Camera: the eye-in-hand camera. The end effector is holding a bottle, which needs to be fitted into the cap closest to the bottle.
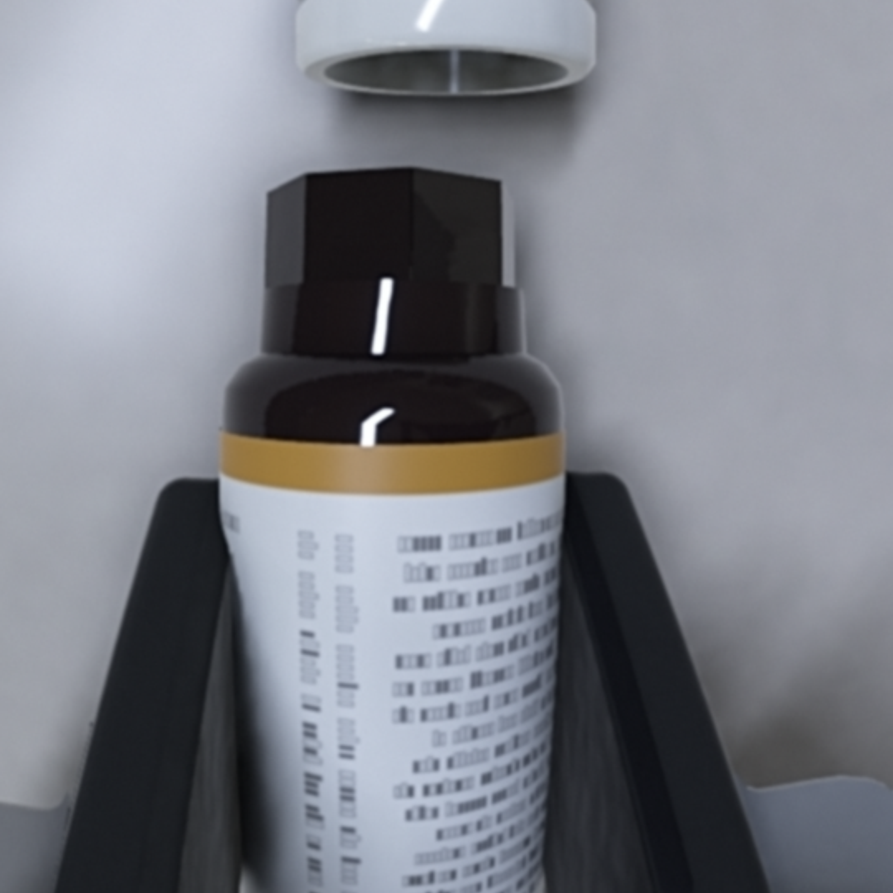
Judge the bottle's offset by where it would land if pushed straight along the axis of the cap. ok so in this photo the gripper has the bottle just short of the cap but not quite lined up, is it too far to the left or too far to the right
too far to the left

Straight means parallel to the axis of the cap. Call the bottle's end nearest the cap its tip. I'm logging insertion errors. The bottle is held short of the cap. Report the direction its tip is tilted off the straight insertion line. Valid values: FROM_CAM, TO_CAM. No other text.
FROM_CAM

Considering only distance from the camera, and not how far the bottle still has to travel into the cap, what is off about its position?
It is too close to the camera

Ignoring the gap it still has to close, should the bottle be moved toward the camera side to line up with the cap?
No

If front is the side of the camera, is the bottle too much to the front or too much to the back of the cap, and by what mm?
Too much to the front, 2.8 mm.
